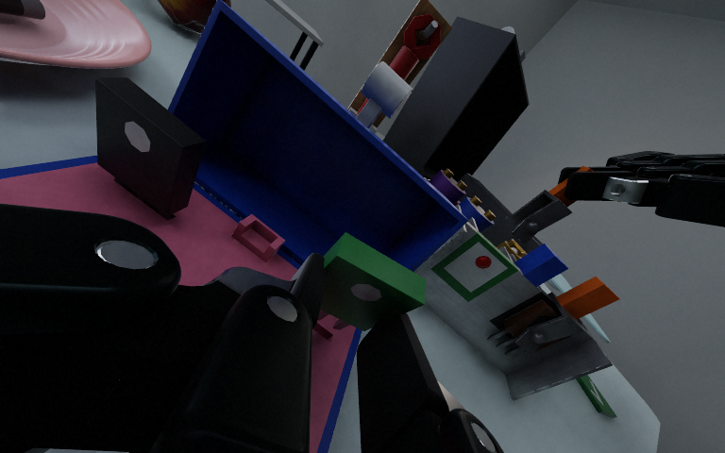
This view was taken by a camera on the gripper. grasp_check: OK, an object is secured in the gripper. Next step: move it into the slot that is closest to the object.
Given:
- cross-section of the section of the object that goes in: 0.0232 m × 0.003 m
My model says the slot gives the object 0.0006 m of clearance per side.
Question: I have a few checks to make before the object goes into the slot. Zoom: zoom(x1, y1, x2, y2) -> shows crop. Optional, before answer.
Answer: zoom(260, 180, 460, 380)
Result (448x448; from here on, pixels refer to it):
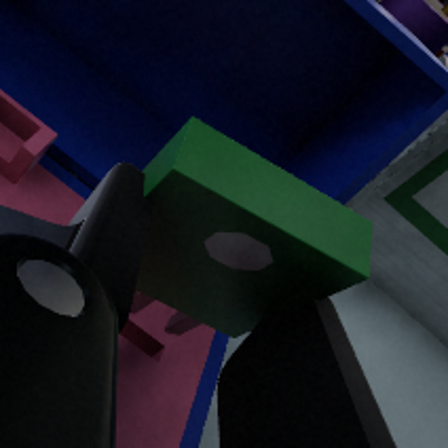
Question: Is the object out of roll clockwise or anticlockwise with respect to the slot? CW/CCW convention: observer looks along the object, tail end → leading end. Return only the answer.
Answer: anticlockwise
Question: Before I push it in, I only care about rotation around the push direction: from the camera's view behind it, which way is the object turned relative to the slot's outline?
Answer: Counterclockwise
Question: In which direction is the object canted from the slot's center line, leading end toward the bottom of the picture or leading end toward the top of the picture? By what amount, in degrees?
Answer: 3° up
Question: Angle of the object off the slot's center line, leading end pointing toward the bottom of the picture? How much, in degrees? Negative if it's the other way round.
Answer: -3
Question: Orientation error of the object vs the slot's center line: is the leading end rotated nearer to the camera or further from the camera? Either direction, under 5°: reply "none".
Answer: further
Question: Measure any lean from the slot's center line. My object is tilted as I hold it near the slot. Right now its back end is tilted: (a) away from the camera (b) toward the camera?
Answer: b
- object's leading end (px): [123, 309]
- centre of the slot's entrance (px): [113, 318]
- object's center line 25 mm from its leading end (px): [180, 268]
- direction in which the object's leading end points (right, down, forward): [-0.51, 0.52, 0.69]
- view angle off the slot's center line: 39°
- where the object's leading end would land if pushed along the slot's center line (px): [115, 316]
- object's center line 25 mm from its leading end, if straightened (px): [197, 241]
